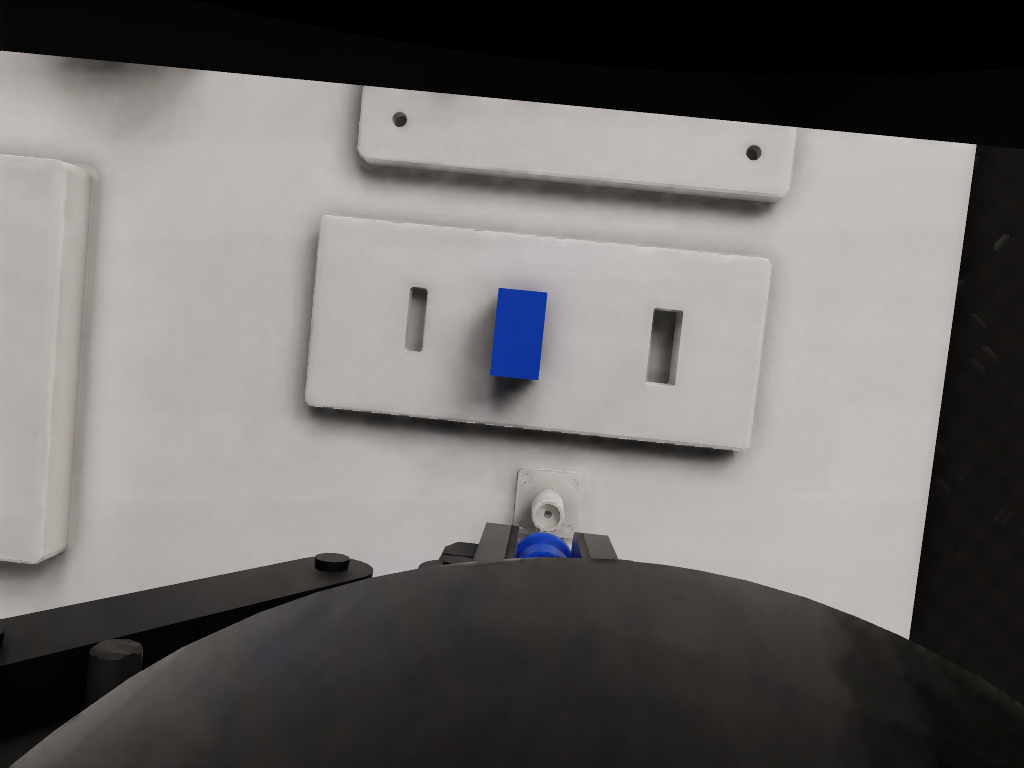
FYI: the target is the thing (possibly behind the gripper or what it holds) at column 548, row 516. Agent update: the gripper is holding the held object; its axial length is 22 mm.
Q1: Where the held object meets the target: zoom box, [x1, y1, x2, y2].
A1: [460, 470, 620, 630]
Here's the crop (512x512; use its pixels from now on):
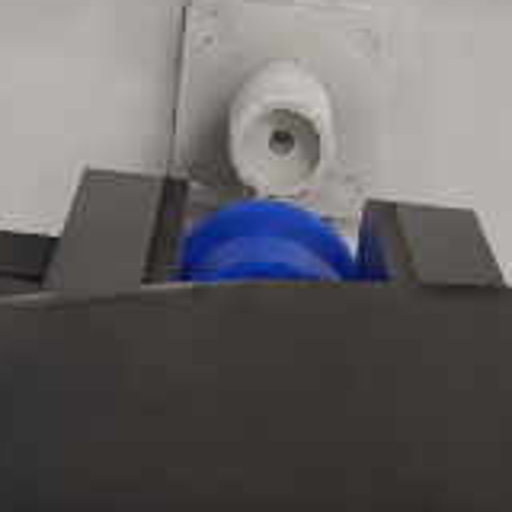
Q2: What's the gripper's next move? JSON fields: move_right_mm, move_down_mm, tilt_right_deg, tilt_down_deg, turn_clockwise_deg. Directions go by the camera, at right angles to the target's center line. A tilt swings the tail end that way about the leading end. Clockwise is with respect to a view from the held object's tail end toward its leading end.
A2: {"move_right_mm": 1.5, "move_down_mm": -2.8, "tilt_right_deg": 0, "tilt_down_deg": 0, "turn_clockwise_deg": 0}
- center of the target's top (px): (281, 148)
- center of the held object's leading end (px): (261, 299)
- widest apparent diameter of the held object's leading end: 206 px
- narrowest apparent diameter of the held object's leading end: 201 px
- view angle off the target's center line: 12.6°
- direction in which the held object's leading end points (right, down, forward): [0.03, -0.06, 1.00]
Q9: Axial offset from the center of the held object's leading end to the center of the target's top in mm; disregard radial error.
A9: Hard to tell when looking along the axis: probably 27 to 50 mm. A side view would help.
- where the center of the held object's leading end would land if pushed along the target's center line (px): (262, 184)
